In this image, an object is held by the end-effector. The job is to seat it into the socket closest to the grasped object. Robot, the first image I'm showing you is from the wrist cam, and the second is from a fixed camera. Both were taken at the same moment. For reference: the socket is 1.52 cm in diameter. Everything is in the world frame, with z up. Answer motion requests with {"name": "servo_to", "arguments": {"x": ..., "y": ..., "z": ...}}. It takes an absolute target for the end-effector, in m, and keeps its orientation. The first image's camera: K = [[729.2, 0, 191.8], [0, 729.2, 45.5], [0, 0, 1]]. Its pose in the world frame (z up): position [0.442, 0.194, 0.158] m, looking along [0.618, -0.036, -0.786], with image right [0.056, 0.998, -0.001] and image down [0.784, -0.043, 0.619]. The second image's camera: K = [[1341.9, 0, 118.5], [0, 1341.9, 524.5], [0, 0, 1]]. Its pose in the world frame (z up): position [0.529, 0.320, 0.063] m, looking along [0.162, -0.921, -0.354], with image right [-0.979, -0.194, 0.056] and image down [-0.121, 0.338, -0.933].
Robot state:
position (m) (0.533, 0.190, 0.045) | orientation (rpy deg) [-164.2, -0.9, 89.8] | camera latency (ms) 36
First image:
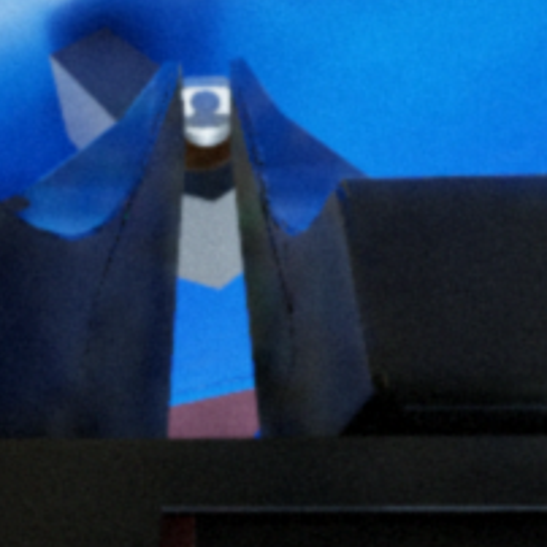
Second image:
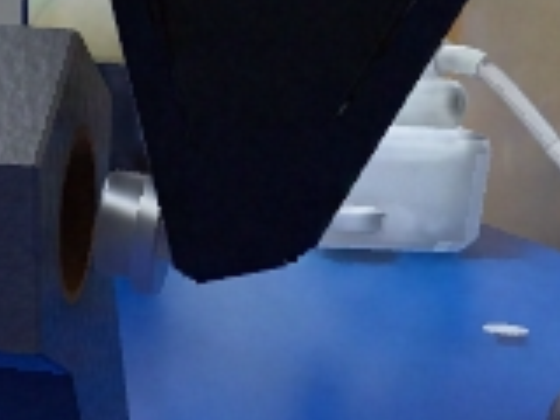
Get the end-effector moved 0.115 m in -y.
{"name": "servo_to", "arguments": {"x": 0.533, "y": 0.075, "z": 0.045}}
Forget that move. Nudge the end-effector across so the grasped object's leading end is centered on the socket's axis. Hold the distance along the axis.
{"name": "servo_to", "arguments": {"x": 0.533, "y": 0.188, "z": 0.045}}
